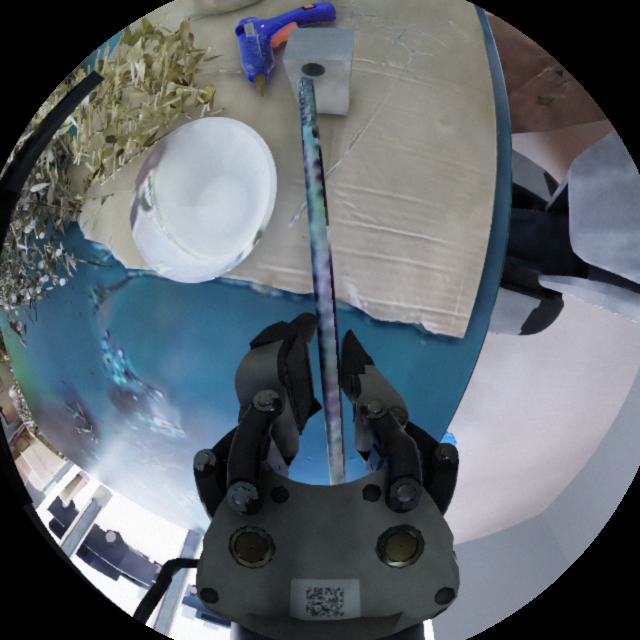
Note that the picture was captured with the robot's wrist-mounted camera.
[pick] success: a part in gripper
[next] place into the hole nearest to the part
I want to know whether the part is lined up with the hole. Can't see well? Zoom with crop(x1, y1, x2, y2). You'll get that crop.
crop(260, 40, 360, 140)
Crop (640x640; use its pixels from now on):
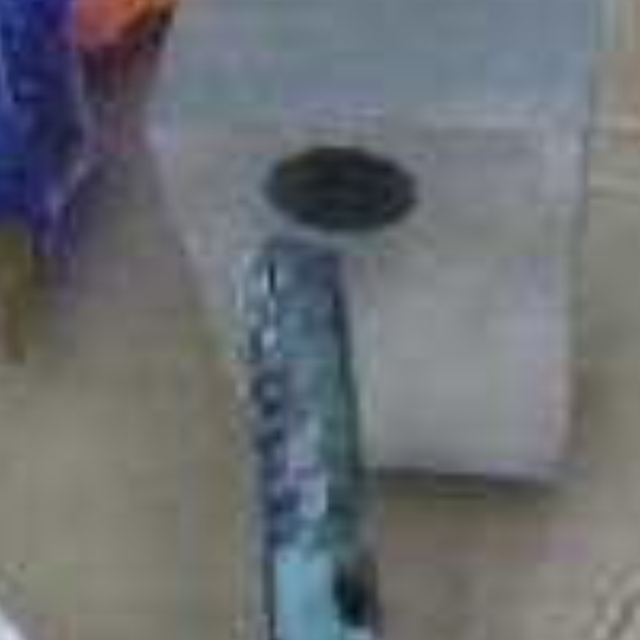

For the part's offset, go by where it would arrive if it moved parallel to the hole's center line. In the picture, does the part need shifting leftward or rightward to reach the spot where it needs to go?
It needs shifting rightward.

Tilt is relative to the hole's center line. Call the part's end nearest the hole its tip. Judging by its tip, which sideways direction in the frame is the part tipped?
Left

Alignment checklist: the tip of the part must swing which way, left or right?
right

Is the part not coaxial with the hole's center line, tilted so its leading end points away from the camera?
Yes

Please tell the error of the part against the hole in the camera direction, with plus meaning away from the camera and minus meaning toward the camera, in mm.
+3 mm

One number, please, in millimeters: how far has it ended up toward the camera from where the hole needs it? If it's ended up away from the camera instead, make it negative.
-3 mm
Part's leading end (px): (290, 269)
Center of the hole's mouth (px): (341, 191)
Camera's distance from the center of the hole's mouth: 18.0 cm
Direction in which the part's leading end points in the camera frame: [-0.08, -0.98, -0.18]
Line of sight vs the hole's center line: 49 degrees
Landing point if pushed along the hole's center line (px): (302, 205)
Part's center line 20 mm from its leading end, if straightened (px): (264, 416)
